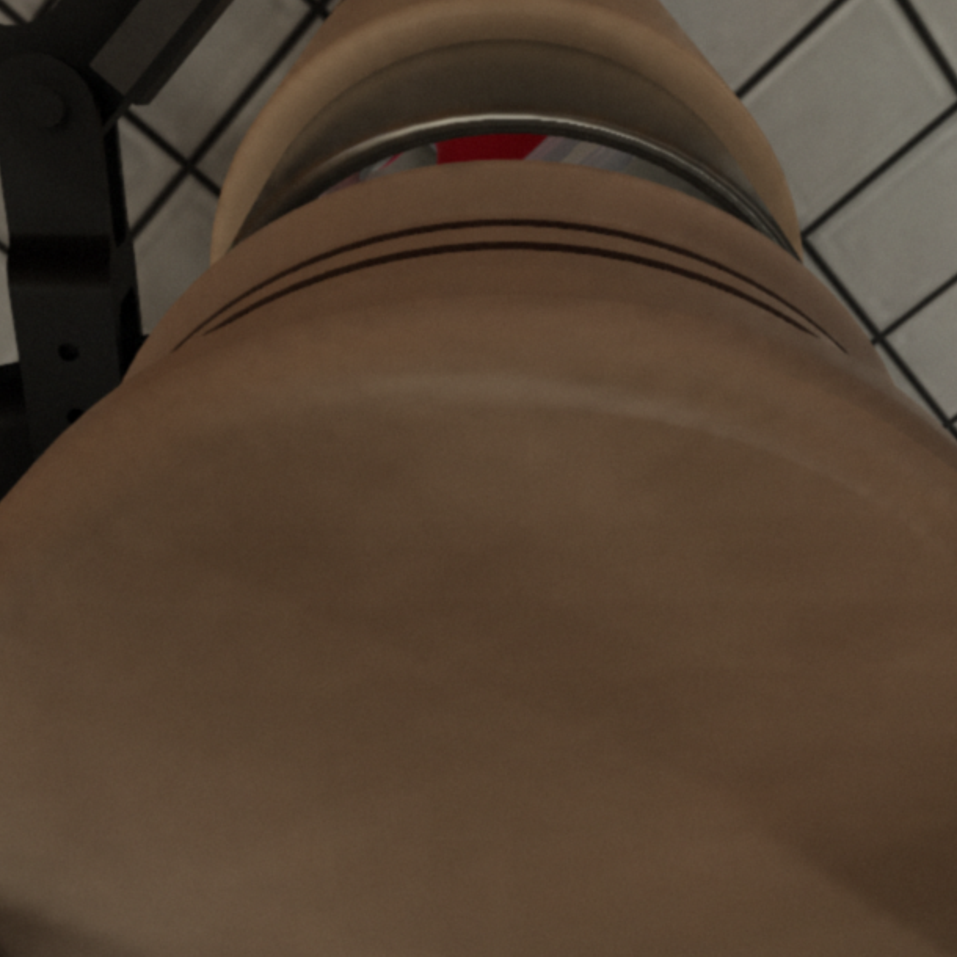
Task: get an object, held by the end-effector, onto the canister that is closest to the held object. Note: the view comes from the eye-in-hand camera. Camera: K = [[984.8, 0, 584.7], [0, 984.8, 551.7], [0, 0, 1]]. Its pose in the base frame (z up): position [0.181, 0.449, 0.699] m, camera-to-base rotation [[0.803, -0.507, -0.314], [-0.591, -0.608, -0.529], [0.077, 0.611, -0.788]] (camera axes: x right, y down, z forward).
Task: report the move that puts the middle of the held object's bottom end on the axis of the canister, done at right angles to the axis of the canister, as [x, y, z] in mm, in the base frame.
[3.1, 3.2, 0.0]
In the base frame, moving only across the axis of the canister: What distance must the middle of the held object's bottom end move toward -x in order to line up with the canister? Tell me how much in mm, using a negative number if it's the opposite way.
-3.1
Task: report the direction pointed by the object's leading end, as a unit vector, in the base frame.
[-0.04, -0.08, -1.00]
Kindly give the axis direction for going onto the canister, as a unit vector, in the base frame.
[0.00, 0.00, -1.00]
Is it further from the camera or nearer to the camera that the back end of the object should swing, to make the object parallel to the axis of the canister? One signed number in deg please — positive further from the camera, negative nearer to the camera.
5
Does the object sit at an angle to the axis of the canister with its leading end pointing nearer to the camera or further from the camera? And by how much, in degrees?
Further, 5 deg
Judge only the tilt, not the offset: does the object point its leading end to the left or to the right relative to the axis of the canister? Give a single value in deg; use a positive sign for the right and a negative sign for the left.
1
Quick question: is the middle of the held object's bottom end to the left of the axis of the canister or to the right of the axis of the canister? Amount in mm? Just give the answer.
Left, 0.6 mm
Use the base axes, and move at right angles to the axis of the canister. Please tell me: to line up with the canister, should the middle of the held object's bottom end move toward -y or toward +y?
+y
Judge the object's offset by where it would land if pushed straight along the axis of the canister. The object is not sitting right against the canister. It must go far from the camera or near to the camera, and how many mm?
Near to the camera, by 4.4 mm.
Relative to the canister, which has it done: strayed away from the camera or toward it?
away
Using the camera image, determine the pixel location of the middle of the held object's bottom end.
(519, 576)
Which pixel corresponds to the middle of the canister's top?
(520, 447)
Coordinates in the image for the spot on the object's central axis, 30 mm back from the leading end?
(522, 878)
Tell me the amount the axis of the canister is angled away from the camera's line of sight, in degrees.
32 deg
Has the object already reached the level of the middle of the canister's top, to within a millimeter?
No
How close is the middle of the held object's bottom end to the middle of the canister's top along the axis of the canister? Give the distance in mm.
12.9 mm
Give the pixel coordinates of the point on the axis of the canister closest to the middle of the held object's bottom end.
(524, 532)
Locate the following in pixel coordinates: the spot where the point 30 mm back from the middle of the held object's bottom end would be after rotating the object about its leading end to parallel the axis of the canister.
(533, 905)
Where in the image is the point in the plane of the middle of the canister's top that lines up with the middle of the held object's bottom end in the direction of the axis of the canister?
(516, 488)
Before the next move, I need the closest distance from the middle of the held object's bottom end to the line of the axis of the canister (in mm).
4.5 mm
